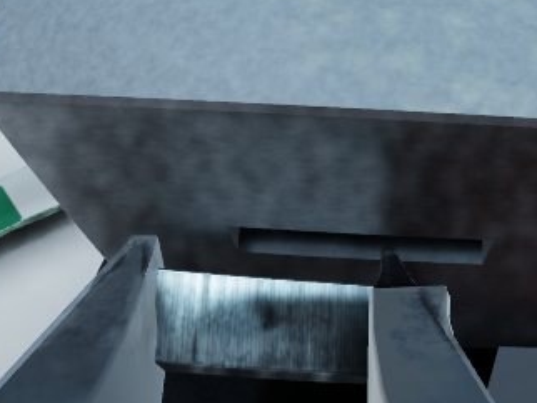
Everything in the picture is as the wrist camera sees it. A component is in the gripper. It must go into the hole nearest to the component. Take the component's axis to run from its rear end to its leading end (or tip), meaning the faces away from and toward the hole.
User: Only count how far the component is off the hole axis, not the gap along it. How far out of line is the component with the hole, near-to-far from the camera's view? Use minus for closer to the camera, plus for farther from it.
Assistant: +3.1 mm

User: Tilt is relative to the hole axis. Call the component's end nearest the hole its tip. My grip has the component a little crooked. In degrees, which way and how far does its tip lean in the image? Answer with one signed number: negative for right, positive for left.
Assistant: 2°

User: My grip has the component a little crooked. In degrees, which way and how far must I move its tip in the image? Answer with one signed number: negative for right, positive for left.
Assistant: -2°

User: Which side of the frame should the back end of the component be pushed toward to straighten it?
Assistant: Left

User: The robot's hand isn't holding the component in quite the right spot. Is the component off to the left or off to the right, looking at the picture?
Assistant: It's off to the left.

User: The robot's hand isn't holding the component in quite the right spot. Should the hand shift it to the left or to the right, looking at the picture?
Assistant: It should shift it to the right.

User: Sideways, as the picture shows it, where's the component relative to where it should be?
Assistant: Too far left
